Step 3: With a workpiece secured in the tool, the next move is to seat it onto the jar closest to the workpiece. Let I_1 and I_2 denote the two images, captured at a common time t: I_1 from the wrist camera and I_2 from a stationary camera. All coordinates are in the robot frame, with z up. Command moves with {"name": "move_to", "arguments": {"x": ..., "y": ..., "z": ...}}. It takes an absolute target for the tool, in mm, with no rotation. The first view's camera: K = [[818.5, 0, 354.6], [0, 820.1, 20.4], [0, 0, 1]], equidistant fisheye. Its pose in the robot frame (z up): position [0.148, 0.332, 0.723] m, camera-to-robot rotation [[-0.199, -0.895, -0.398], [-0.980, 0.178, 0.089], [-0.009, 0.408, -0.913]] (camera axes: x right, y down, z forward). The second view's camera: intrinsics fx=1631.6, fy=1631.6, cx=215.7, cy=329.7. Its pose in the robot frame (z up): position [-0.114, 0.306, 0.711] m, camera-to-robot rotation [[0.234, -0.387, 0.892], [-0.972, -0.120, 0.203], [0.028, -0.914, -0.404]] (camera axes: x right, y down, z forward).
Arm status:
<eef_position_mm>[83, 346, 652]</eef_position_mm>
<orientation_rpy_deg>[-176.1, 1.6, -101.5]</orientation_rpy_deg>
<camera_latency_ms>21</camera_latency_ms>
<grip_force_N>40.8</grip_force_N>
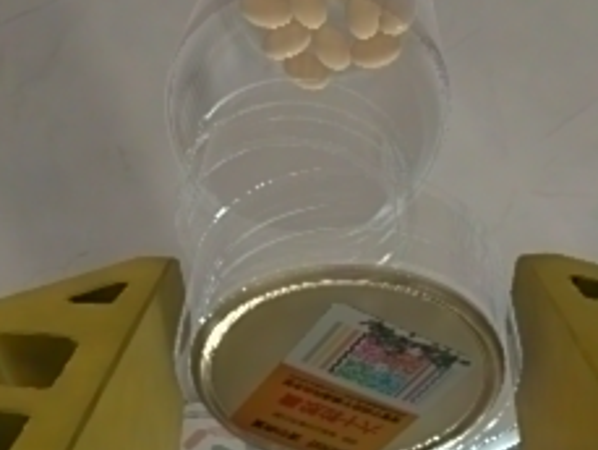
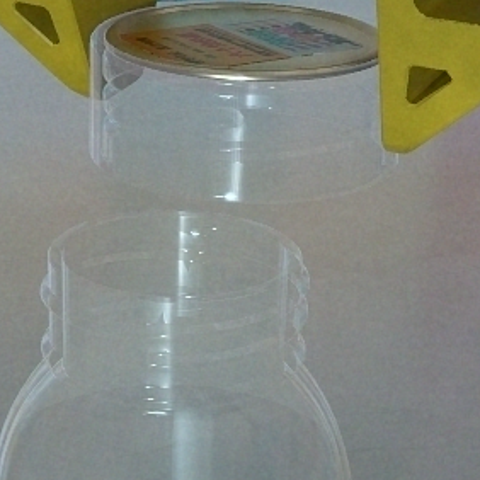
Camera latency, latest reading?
21 ms
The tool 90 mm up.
{"name": "move_to", "arguments": {"x": 83, "y": 346, "z": 742}}
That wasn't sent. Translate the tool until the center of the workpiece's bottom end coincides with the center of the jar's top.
{"name": "move_to", "arguments": {"x": 82, "y": 354, "z": 638}}
